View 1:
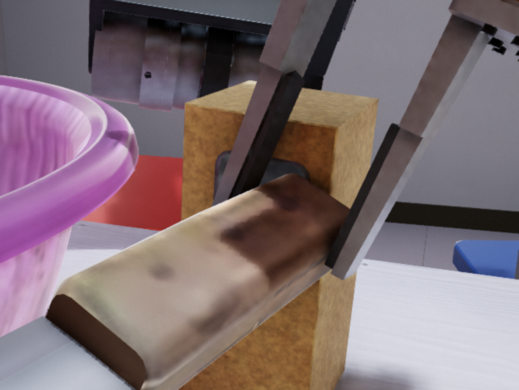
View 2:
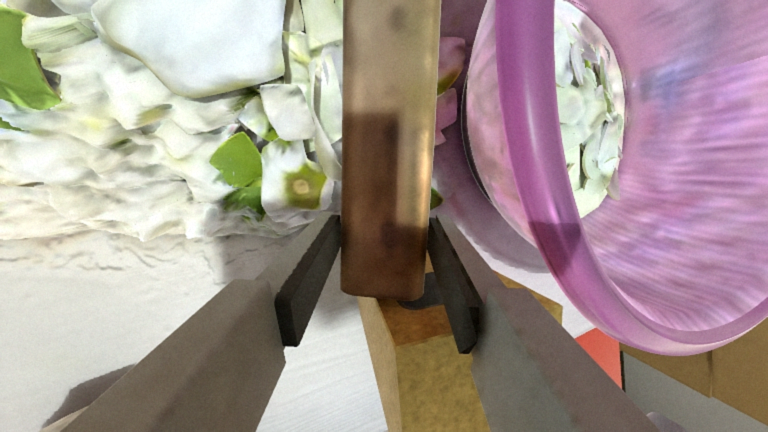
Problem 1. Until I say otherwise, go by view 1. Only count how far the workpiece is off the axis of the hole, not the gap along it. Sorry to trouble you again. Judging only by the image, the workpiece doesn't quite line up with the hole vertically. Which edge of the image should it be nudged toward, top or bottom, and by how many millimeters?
Top, 6.7 mm
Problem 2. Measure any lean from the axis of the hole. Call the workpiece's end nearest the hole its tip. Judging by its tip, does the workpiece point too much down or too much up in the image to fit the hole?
down
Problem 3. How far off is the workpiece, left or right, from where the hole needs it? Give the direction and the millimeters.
19.6 mm right
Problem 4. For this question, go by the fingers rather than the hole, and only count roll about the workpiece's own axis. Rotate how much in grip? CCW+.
+6.7°
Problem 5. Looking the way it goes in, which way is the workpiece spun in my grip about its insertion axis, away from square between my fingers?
Clockwise
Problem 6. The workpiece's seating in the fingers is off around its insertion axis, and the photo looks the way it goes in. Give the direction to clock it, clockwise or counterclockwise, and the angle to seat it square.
counterclockwise, 6.7°
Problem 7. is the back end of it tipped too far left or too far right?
left
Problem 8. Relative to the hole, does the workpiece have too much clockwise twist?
Yes.
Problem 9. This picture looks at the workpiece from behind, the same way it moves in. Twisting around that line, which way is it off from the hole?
Clockwise.
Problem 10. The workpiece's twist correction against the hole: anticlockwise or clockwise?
The twist correction is anticlockwise.
